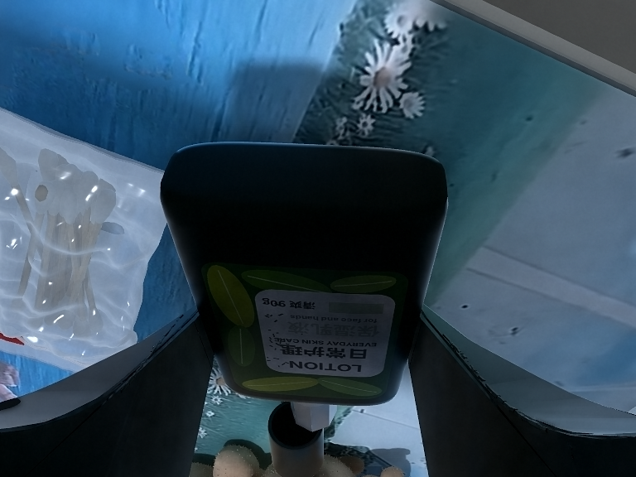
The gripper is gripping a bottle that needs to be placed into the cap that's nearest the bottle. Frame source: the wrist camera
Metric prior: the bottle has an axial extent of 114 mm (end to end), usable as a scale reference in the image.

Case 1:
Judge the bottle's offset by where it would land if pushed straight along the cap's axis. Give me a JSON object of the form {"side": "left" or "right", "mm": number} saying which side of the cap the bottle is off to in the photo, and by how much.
{"side": "right", "mm": 7.0}
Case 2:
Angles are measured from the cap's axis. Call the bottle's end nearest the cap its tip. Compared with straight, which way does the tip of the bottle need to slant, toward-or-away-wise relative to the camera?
Toward the camera
